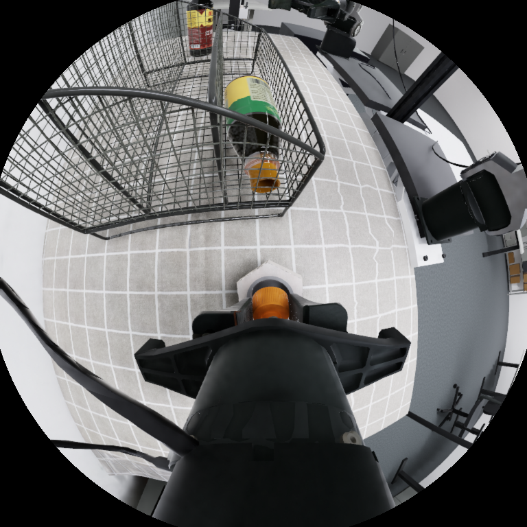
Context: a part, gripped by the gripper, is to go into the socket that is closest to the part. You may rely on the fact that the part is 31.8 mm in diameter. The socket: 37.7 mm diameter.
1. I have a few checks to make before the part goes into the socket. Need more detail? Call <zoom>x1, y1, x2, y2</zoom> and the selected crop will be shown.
<zoom>220, 250, 320, 350</zoom>
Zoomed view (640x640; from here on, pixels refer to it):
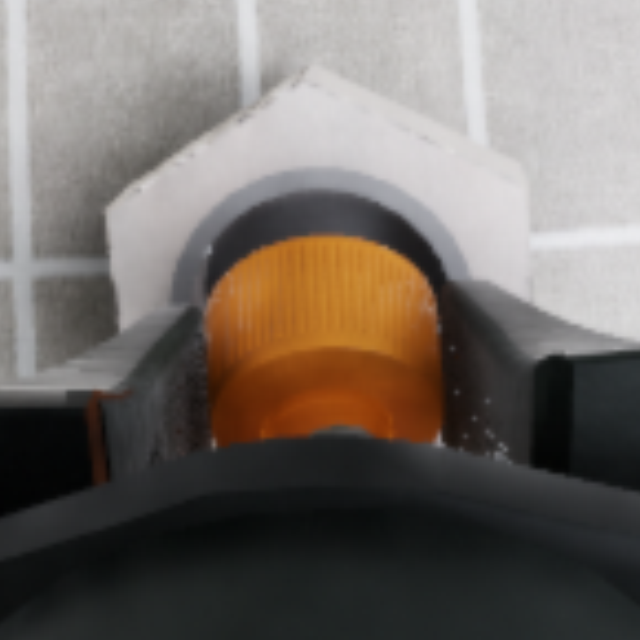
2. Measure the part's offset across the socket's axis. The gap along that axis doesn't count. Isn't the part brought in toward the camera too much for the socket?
Yes
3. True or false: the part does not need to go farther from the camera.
False
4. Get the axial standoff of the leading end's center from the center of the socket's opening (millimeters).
7.2 mm
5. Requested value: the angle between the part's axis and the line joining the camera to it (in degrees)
43.0 degrees
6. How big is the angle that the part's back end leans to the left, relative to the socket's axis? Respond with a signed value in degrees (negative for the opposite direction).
-11.9
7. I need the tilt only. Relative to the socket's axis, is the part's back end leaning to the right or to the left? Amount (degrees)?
right, 11.9 degrees
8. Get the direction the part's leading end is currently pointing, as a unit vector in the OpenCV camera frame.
[-0.02, -0.53, 0.85]
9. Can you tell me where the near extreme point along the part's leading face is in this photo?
x=352, y=234
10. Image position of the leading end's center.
x=321, y=322
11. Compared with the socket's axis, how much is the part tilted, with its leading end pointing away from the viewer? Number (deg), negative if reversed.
-21.4
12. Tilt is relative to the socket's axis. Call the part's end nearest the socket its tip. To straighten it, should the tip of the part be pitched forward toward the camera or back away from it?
The tip should be pitched back away from the camera.
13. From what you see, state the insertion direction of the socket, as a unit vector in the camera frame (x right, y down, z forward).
[0.11, -0.15, 0.98]
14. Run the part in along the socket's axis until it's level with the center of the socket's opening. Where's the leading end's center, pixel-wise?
x=325, y=305
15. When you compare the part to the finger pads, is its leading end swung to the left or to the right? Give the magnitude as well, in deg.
left, 1.5 degrees
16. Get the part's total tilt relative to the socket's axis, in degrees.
24.4 degrees
